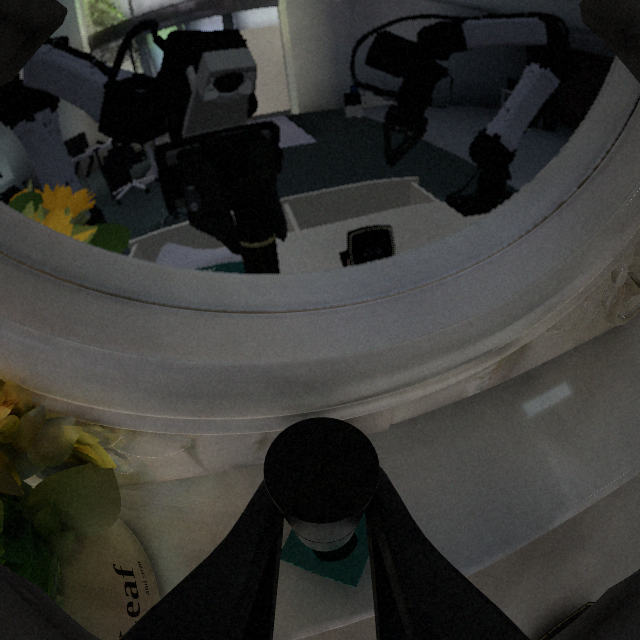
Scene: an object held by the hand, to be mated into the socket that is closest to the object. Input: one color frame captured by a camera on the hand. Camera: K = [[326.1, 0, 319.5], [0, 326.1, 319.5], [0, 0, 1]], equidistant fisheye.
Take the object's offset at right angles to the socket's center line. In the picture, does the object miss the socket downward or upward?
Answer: It misses upward in the picture.
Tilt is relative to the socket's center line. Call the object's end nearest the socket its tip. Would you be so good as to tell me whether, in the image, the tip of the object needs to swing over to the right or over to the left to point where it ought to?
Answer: It needs to swing 4° over to the right.
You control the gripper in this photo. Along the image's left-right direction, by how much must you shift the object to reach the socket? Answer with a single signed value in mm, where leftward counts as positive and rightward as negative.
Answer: -1.2 mm
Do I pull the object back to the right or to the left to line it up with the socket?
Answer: right
